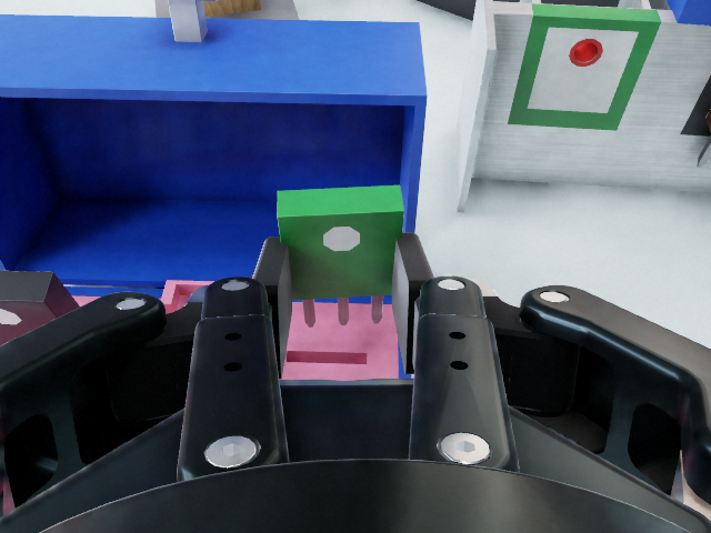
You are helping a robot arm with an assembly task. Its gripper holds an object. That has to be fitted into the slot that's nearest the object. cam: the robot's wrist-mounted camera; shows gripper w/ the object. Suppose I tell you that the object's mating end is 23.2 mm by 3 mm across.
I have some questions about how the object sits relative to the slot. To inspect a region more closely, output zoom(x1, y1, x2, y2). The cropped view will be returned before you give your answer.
zoom(190, 190, 460, 460)
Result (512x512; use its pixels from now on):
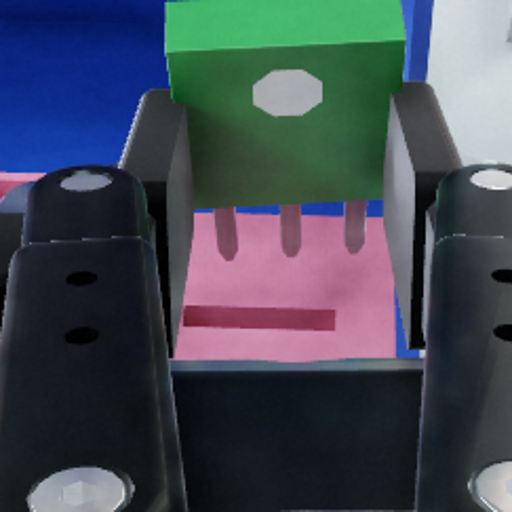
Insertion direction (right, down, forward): [0.00, 0.62, 0.79]
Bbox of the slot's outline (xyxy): [183, 305, 336, 330]
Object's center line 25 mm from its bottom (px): [288, 160]
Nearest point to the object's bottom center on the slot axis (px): [258, 292]
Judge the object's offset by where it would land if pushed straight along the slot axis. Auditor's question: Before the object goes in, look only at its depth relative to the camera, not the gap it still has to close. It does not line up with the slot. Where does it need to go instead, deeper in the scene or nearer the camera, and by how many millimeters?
Nearer the camera, 6.7 mm
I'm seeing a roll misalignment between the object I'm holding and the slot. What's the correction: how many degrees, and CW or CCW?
6° CW
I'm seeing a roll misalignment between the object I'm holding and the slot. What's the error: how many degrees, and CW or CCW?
6° CCW
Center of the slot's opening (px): [259, 318]
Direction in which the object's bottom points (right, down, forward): [0.00, 0.62, 0.78]
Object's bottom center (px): [291, 255]
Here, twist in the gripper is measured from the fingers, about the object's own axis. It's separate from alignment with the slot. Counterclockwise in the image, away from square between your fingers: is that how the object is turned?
Yes
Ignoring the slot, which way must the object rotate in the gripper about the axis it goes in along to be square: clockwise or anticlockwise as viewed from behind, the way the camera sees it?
clockwise
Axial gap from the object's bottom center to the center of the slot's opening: 8.0 mm
